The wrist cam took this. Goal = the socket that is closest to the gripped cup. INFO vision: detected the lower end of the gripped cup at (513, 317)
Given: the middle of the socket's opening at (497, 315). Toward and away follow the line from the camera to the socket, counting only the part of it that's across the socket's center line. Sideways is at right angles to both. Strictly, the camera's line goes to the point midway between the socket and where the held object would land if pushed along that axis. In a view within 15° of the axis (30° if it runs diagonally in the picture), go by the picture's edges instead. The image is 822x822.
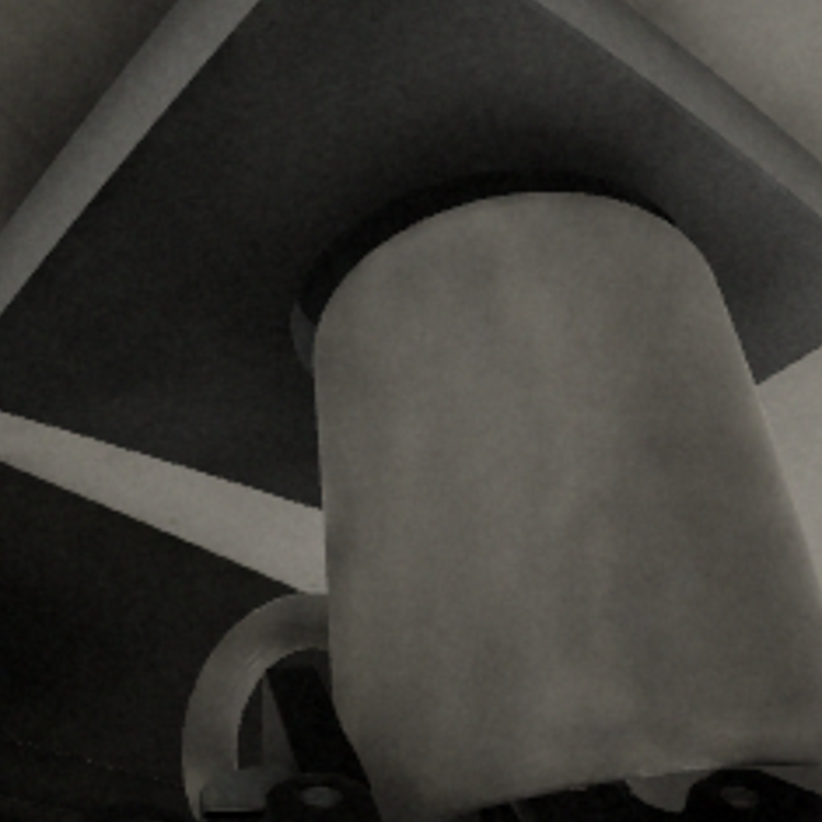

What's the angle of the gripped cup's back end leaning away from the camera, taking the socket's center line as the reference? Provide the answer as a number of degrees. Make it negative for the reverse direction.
1
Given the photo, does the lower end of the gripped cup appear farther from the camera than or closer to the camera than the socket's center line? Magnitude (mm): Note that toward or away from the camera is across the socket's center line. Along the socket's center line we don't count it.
7.8 mm closer
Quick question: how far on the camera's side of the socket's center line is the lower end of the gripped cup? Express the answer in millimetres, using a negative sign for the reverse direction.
7.8
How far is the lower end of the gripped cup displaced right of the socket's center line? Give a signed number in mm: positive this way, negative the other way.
2.4
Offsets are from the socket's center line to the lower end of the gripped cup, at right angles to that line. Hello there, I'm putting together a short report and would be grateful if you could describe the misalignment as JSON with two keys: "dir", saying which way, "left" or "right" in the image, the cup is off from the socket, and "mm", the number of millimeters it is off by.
{"dir": "right", "mm": 2.4}
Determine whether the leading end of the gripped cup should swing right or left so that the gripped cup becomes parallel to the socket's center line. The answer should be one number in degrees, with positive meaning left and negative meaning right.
-1
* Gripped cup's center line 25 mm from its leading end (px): (543, 455)
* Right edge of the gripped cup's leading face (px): (699, 281)
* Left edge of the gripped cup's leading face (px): (327, 357)
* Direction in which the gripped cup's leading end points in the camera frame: [-0.03, -0.91, 0.41]
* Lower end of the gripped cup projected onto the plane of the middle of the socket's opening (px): (505, 283)
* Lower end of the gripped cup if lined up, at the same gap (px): (504, 349)
